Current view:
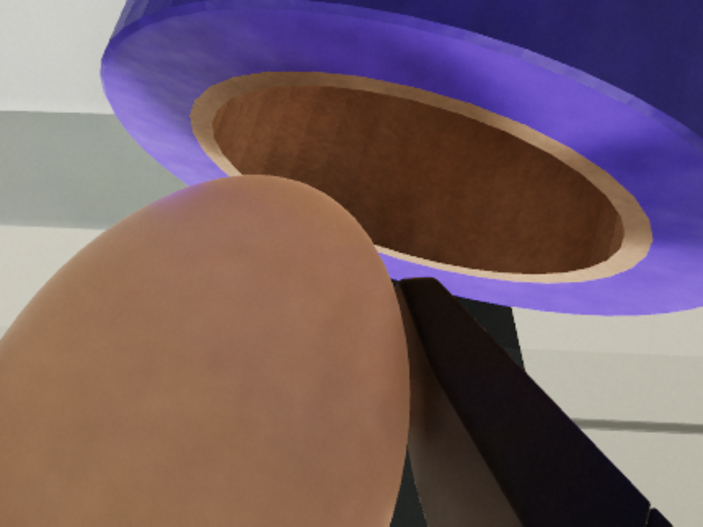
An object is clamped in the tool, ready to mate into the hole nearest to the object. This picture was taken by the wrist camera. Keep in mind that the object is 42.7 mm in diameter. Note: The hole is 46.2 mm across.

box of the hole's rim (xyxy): [212, 85, 623, 273]
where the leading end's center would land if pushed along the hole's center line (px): [322, 170]
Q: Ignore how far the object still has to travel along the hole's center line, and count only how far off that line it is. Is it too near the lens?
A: No
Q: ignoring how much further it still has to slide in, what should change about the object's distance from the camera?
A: make it closer
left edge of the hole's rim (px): [212, 128]
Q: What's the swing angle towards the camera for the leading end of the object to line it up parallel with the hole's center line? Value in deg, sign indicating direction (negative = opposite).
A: +8
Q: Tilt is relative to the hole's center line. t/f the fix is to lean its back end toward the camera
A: false
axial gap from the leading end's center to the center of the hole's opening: 3.8 mm
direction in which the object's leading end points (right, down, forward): [0.45, -0.77, 0.45]
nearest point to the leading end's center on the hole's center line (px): [397, 221]
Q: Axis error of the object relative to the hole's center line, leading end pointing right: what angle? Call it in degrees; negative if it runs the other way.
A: +8
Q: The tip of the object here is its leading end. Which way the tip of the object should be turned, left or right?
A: It should be turned to the left.
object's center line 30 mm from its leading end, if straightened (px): [225, 460]
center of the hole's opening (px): [407, 190]
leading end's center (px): [312, 200]
